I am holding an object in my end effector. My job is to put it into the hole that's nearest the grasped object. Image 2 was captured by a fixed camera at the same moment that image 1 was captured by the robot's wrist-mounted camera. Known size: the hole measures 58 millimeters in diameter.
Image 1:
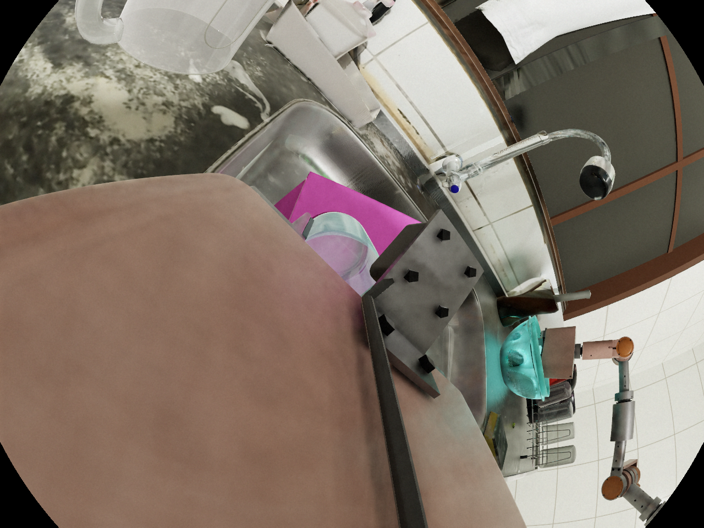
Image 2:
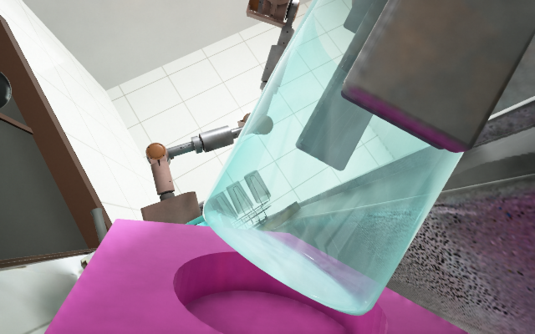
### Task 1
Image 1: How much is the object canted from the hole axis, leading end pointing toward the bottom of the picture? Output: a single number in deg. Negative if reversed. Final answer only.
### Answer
-15

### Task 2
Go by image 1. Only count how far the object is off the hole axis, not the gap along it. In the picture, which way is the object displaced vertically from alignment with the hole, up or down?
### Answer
Up

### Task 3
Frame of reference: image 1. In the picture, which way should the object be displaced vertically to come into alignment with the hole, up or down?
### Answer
Down

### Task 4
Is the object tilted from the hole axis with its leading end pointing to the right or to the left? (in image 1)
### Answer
right

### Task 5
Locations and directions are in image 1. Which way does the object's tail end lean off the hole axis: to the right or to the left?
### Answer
left

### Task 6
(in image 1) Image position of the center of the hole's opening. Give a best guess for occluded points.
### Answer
(333, 247)

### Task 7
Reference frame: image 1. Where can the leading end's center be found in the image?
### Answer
(334, 244)

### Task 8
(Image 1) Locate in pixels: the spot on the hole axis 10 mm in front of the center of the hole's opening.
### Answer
(335, 248)

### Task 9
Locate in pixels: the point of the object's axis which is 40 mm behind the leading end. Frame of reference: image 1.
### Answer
(333, 263)

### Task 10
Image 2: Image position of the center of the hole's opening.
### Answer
(278, 285)

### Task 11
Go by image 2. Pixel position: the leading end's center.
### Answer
(279, 255)

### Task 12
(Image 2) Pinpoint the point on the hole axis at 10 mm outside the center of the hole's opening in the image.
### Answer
(284, 250)

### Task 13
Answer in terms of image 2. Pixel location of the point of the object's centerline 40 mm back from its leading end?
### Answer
(347, 133)

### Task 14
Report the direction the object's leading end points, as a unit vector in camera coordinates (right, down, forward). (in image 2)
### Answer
[-0.50, 0.86, -0.08]

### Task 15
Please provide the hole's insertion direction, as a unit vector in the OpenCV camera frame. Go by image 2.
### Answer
[-0.17, 0.98, -0.04]

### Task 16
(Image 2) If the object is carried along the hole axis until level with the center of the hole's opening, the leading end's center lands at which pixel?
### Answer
(273, 288)

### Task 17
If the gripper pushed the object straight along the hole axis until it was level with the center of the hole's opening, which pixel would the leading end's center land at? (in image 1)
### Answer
(331, 243)

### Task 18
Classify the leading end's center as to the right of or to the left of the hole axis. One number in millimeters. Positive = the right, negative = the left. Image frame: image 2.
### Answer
-1

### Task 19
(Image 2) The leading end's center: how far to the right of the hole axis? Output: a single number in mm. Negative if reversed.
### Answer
-1
